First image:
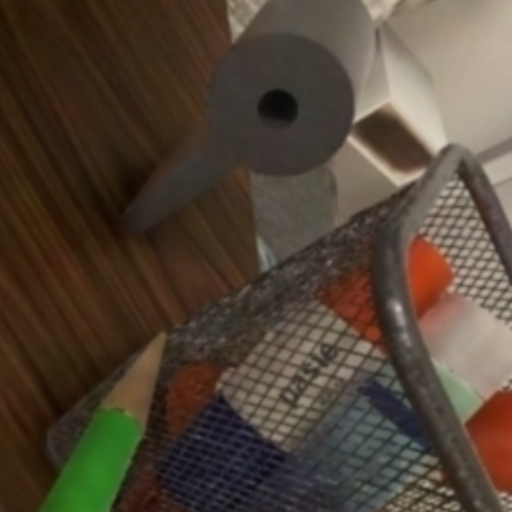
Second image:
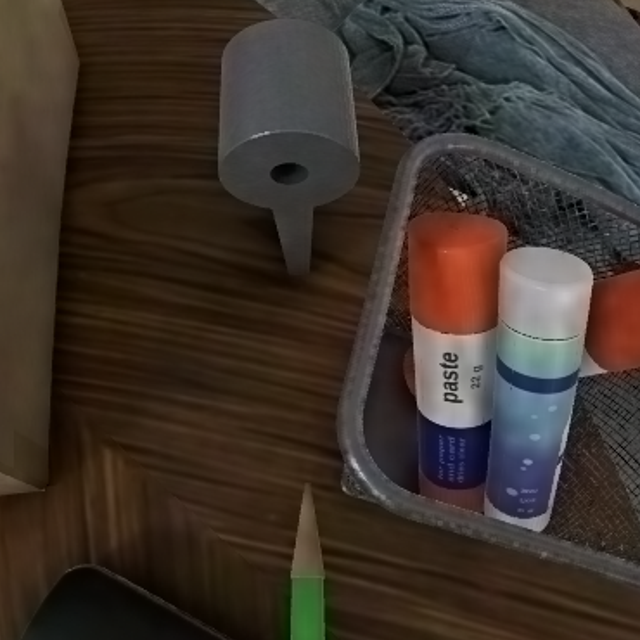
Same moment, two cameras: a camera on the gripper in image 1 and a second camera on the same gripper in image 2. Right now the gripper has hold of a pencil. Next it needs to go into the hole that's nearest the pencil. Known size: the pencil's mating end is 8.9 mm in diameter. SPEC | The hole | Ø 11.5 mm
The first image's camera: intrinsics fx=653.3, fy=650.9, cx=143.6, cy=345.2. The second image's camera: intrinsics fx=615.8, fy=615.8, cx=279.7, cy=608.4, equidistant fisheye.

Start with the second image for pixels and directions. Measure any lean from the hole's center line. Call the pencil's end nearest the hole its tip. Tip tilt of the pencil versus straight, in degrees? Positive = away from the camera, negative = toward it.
+4°
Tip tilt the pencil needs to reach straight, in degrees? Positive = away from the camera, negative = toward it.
-4°
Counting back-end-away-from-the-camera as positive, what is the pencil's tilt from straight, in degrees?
-4 degrees
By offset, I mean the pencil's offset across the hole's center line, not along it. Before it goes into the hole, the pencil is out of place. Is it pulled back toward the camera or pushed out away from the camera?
Pushed out
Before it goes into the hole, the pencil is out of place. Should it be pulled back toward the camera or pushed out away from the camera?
Pulled back
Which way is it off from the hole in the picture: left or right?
Right
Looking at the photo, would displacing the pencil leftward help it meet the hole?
Yes
